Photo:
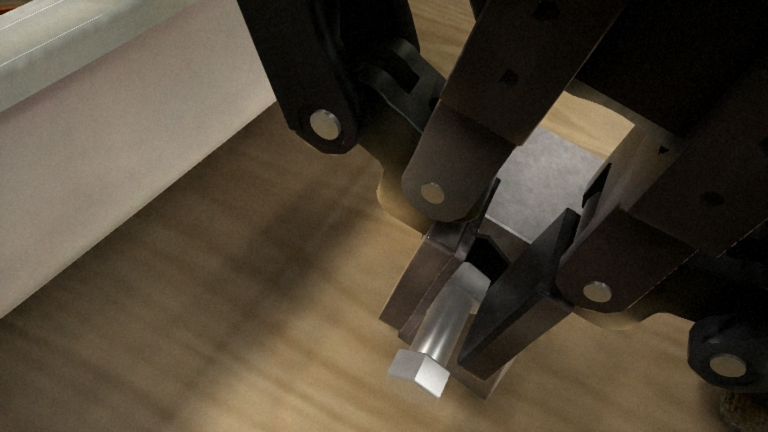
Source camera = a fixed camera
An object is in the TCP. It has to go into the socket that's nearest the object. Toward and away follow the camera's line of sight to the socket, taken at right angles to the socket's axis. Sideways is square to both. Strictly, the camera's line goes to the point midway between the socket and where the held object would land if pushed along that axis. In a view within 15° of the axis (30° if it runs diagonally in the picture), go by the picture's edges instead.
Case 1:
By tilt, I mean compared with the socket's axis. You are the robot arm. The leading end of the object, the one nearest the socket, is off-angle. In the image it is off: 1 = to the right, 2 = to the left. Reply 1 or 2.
2
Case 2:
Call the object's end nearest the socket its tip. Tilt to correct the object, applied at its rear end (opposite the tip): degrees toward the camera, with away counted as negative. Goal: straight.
4°
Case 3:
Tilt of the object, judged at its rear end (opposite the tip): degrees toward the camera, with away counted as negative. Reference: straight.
-4°
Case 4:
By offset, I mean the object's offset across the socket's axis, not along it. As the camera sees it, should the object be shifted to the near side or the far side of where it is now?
the near side
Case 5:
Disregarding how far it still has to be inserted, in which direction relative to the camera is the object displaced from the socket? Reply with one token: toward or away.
away
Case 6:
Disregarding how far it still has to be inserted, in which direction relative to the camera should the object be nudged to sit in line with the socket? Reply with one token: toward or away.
toward
